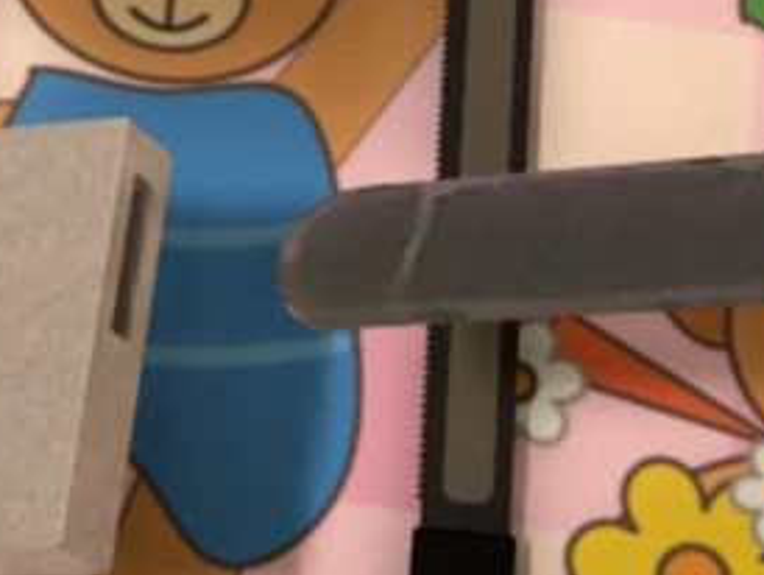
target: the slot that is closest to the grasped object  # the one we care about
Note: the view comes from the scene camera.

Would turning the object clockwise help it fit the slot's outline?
No.
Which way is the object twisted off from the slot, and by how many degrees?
Clockwise, 20°
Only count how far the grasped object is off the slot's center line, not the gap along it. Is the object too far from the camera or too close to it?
Too far from the camera, by 2 mm.
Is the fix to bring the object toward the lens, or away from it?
Toward the lens, 2 mm.
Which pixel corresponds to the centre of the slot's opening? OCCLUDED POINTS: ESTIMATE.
(132, 256)
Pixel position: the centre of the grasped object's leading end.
(285, 260)
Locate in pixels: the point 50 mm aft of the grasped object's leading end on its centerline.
(699, 230)
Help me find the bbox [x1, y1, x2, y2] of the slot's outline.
[110, 171, 153, 343]
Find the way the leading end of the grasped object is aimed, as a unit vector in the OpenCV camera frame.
[-0.89, 0.10, 0.45]
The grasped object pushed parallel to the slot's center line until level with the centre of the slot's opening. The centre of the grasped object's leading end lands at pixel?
(142, 270)
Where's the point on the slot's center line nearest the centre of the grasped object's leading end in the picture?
(276, 246)
